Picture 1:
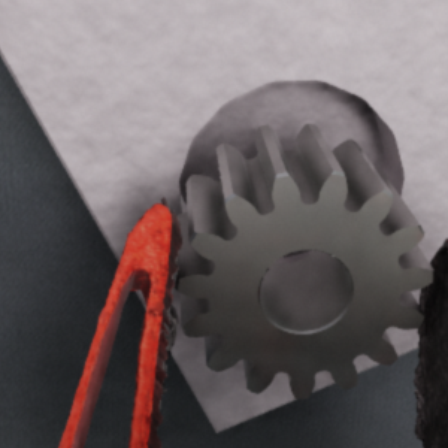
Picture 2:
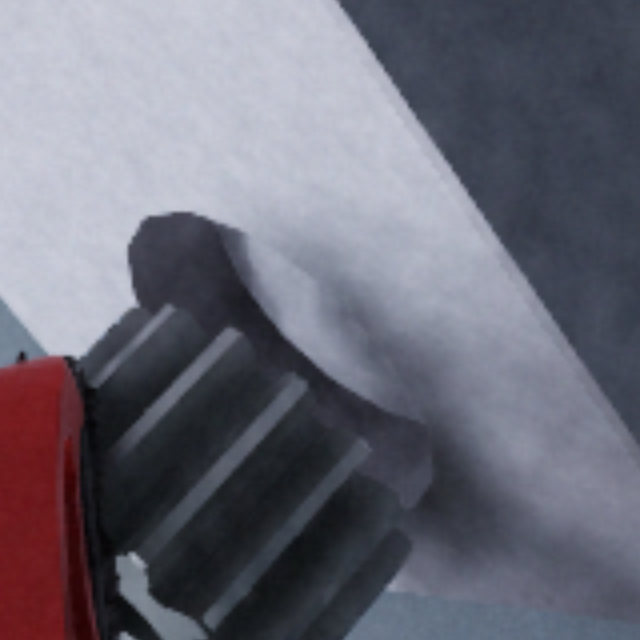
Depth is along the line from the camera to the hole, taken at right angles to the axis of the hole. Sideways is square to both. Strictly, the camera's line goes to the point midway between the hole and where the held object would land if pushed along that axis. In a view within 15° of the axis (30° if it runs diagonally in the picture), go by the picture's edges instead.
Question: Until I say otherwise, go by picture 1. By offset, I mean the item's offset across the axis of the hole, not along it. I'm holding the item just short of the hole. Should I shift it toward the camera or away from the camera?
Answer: I should shift it toward the camera.
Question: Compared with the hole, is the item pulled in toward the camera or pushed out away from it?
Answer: Pushed out
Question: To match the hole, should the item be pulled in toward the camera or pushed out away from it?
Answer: Pulled in
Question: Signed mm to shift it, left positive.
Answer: -4.1 mm
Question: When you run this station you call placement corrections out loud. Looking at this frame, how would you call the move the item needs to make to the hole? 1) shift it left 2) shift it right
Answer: 2
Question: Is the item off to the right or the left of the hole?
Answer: It's off to the left.
